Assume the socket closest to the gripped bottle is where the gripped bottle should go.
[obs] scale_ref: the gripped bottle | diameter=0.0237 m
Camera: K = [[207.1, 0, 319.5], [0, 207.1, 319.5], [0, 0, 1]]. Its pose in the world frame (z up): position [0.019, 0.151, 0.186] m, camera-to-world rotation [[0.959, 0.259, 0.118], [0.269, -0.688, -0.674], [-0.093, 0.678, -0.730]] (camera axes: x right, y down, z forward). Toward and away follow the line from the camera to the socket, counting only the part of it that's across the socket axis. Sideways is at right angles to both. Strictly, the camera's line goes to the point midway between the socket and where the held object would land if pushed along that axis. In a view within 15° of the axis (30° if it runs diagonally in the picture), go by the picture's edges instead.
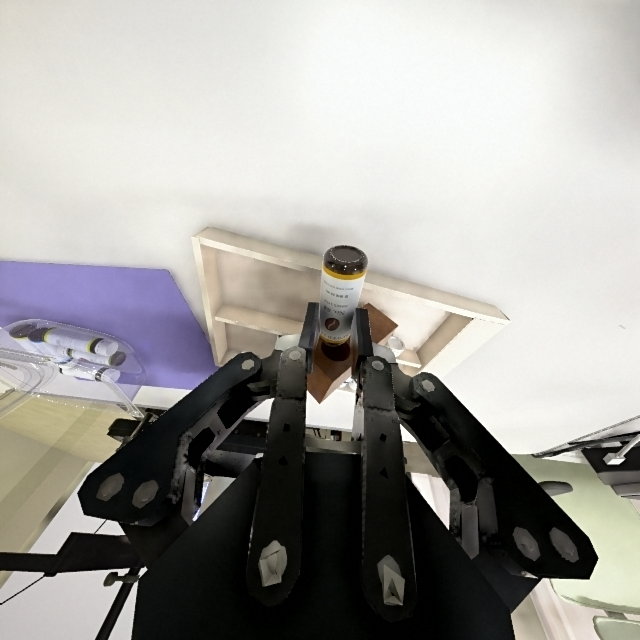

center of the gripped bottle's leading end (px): (332, 338)
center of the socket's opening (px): (335, 348)
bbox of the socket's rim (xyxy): [320, 336, 350, 361]
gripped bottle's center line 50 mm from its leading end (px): (341, 284)
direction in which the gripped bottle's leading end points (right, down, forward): [-0.06, 0.68, 0.73]
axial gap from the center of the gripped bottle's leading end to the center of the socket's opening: 0.88 cm
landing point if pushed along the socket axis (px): (329, 345)
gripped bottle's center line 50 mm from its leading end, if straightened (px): (357, 284)

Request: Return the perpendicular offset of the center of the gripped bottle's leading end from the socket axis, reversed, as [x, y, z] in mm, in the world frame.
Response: [5.3, 0.1, 1.2]

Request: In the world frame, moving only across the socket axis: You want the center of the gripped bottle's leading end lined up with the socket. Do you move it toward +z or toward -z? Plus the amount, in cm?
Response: +z, 0.12 cm

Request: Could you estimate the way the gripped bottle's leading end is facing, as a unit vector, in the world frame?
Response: [0.21, -0.98, -0.07]

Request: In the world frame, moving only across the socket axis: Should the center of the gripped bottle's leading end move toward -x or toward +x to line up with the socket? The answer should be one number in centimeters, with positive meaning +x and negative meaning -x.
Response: 0.53

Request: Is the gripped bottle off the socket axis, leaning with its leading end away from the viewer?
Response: yes

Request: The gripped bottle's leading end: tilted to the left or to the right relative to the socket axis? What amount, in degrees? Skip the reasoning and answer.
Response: right, 9°

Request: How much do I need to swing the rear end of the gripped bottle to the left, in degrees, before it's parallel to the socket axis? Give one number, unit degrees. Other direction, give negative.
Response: -9

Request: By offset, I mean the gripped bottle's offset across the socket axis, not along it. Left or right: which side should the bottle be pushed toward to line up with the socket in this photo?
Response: right

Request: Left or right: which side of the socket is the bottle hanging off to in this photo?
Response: left
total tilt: 12°
